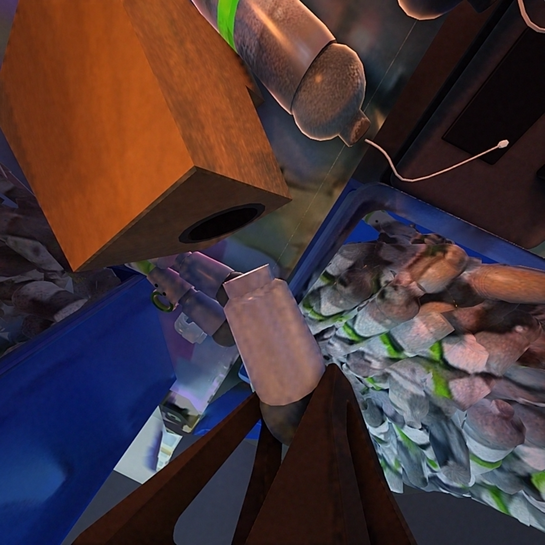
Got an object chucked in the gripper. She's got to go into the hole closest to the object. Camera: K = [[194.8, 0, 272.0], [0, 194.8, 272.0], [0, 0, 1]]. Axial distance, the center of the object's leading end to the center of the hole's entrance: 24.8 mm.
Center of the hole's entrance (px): (224, 225)
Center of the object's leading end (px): (246, 273)
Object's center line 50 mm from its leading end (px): (289, 373)
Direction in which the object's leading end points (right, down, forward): [-0.39, -0.92, -0.07]
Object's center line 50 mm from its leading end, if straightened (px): (290, 373)
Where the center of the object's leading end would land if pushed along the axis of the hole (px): (223, 221)

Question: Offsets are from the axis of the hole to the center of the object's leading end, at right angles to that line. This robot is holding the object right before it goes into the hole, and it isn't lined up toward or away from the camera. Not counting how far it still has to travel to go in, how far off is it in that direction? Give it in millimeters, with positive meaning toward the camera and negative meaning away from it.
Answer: +6.6 mm

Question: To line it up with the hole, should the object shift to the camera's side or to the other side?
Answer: the other side
